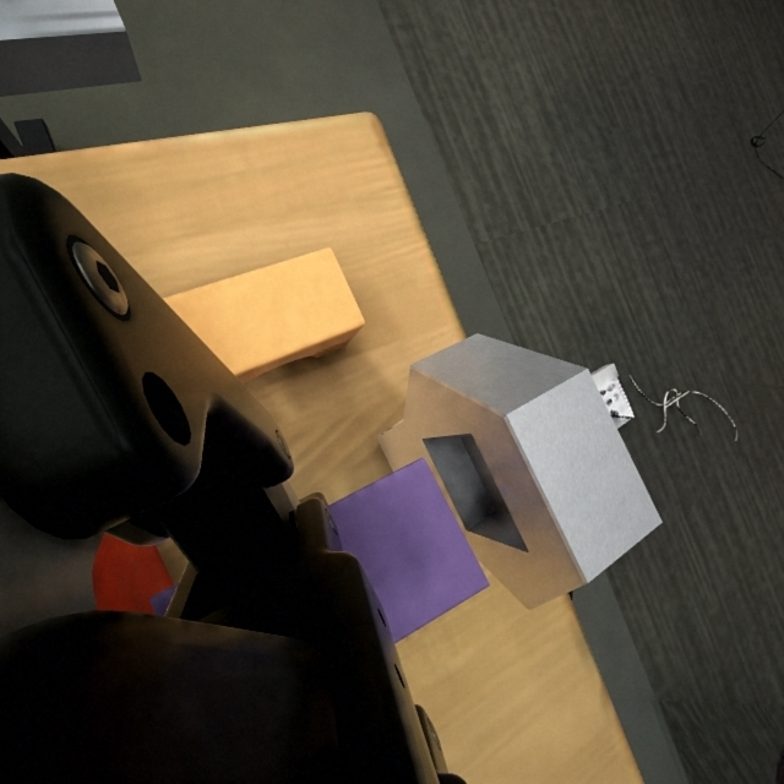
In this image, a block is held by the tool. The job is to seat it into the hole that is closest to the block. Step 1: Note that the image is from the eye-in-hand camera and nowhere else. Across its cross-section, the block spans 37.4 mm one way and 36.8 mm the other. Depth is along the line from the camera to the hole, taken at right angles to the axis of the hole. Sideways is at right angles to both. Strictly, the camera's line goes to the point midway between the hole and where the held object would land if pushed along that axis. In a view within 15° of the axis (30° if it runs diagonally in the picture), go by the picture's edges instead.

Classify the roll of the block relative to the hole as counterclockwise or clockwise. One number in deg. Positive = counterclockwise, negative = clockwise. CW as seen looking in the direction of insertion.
11
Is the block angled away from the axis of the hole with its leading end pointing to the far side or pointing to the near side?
near side
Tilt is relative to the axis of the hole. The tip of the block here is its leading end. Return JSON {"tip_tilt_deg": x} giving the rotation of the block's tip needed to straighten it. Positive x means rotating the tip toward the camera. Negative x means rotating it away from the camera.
{"tip_tilt_deg": -7}
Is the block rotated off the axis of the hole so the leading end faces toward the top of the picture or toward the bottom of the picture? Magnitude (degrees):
3° down
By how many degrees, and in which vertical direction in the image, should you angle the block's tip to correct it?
3° up
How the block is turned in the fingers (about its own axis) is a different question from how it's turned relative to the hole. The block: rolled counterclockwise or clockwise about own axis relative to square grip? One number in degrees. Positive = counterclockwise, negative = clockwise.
14
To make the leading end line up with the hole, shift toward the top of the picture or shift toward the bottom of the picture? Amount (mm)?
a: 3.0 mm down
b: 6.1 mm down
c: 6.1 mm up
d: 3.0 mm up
d
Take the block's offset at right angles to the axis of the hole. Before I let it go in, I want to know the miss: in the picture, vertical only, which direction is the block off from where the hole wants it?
Down
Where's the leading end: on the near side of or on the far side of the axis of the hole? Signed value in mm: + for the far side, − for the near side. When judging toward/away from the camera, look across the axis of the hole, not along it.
-2.9
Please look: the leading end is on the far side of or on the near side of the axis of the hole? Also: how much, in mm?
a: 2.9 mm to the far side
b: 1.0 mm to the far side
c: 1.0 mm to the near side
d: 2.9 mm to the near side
d
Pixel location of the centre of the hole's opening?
[468, 488]
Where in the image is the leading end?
[440, 517]
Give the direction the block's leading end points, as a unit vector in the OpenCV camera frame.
[0.89, -0.42, 0.21]
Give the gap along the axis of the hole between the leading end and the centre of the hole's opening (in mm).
14.0
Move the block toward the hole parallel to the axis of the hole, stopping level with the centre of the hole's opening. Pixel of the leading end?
[476, 494]
